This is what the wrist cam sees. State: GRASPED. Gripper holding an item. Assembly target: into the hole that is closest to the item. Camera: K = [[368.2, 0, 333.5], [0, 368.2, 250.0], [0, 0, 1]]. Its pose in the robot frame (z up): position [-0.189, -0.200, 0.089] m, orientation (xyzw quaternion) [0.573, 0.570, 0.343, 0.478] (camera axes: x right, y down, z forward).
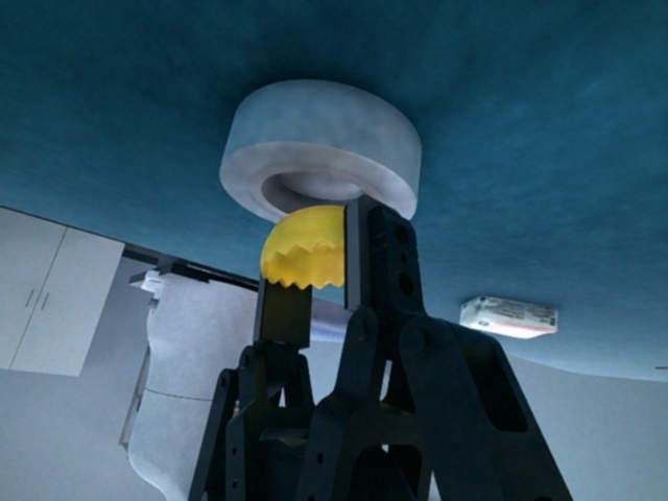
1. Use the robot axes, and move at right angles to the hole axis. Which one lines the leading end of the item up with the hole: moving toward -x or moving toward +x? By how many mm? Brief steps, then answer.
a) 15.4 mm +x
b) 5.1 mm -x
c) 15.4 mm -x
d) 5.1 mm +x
Move to the right ≈ -3.2 mm, along [0.22, 0.97, 0.00]
Move further from the camera ≈ 6.0 mm, along [0.97, -0.22, 0.00]
x: -3.2 × 0.22 + 6.0 × 0.97 = 5.1 mm
=> d

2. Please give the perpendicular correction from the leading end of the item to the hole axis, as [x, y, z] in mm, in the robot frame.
[5.1, -4.4, 0.0]

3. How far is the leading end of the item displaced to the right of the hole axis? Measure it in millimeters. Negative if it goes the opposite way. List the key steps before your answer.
Leading end at (321, 221), hole at (317, 201)
Gap along the axis ≈ 11.0 mm
Pushed straight in, it lands at (326, 196)
Its miss has a component of 7.8 px to the right
Scale that way ≈ 2.47 px/mm
Offset = 7.8 / 2.47 = 3.2 mm
=> 3.2

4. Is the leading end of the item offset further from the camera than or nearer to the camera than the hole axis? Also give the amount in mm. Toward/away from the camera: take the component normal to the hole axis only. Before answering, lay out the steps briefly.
Leading end at (321, 221), hole at (317, 201)
Gap along the axis ≈ 11.0 mm
Pushed straight in, it lands at (326, 196)
Its miss has a component of 6.4 px nearer to the camera
Scale that way ≈ 1.07 px/mm
Offset = 6.4 / 1.07 = 6.0 mm
=> 6.0 mm nearer

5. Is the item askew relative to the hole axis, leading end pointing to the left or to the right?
left

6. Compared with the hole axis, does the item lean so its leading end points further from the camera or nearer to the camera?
further

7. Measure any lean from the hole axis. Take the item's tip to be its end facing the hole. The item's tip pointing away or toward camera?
away

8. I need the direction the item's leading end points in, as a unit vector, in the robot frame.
[0.04, -0.25, -0.97]

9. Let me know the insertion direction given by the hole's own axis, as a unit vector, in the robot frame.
[0.00, 0.00, -1.00]
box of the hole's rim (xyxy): [261, 171, 373, 224]
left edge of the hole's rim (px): (261, 190)
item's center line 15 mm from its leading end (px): (325, 257)
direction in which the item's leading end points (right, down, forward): [-0.09, -0.92, 0.37]
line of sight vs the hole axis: 65 deg
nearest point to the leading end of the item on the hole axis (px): (312, 225)
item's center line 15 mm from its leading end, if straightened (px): (315, 258)
